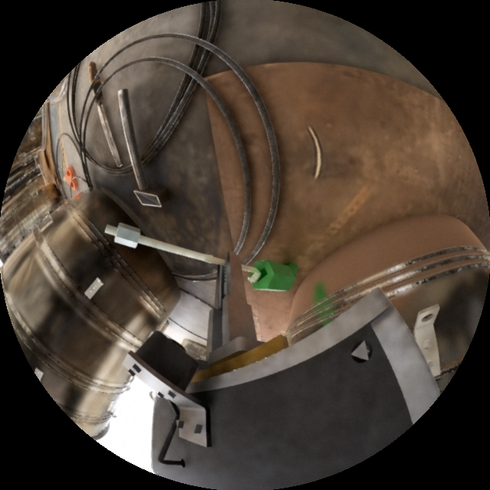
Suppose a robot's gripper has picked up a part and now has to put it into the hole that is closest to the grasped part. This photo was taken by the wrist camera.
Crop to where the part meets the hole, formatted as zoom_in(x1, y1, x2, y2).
zoom_in(230, 230, 330, 330)
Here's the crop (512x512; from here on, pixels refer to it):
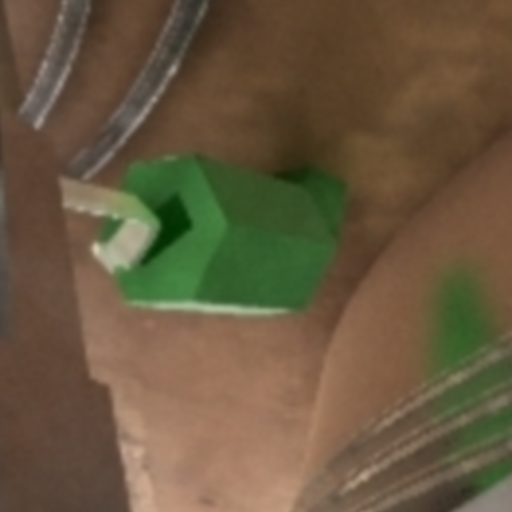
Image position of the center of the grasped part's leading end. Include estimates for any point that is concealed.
(138, 237)
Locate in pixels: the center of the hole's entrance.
(159, 230)
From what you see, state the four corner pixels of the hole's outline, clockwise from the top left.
(127, 232), (177, 191), (194, 226), (141, 268)
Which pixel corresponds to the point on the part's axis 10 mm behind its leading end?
(106, 230)
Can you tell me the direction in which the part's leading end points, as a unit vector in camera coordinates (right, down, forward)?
[0.70, 0.26, 0.66]
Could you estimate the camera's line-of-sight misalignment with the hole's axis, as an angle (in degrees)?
40
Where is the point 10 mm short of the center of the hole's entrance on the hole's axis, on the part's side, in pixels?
(128, 223)
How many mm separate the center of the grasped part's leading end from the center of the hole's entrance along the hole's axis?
2 mm
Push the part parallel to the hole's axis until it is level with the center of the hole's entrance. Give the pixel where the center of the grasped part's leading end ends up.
(145, 238)
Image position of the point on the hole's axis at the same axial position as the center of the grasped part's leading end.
(152, 228)
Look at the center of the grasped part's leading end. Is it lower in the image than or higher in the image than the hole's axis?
Lower
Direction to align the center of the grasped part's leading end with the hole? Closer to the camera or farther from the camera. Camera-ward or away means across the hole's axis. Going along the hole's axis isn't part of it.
Closer
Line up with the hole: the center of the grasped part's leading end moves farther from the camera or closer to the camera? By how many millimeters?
3 mm closer
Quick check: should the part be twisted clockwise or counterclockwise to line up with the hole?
clockwise
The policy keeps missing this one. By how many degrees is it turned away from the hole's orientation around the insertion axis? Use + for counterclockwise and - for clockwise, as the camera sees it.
20°
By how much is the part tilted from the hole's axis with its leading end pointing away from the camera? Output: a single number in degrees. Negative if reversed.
0
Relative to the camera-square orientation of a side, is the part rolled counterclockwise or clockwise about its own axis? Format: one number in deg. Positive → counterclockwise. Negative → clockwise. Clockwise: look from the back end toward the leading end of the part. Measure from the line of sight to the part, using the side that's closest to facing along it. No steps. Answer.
-28
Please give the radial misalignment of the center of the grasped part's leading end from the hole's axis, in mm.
4
